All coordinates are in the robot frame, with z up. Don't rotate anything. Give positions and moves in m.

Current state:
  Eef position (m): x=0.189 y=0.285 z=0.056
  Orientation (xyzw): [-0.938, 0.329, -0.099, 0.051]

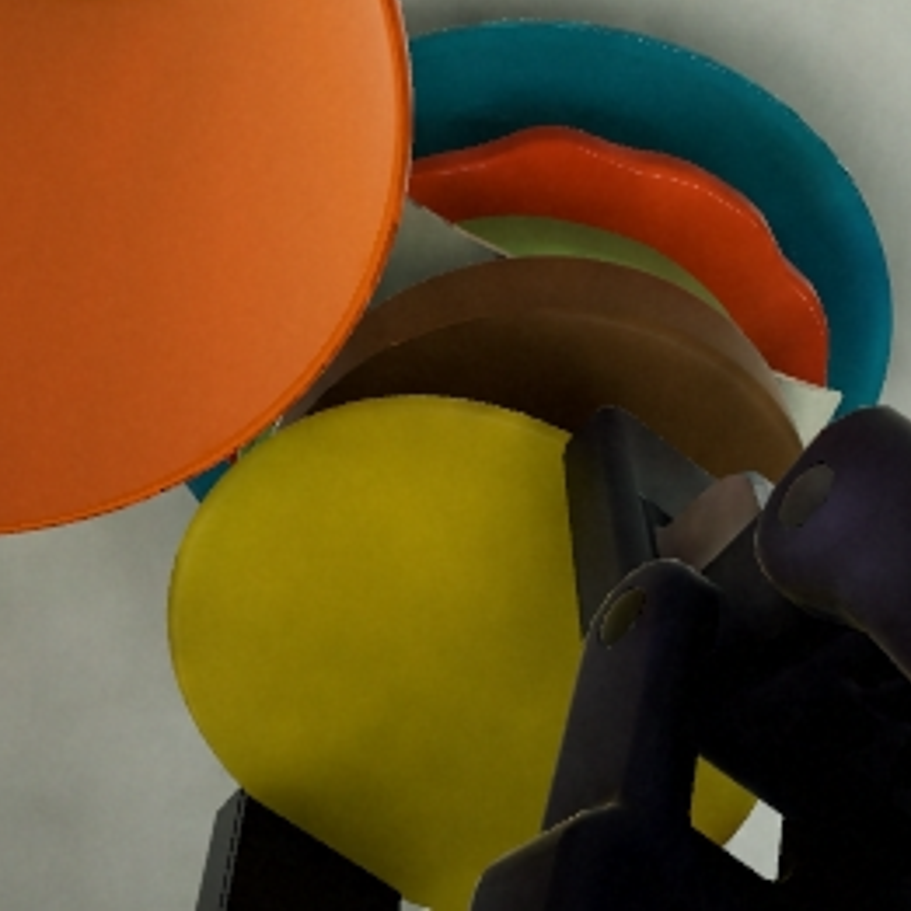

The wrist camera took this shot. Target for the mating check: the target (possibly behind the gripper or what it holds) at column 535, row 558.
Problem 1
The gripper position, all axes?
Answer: x=0.189 y=0.285 z=0.056
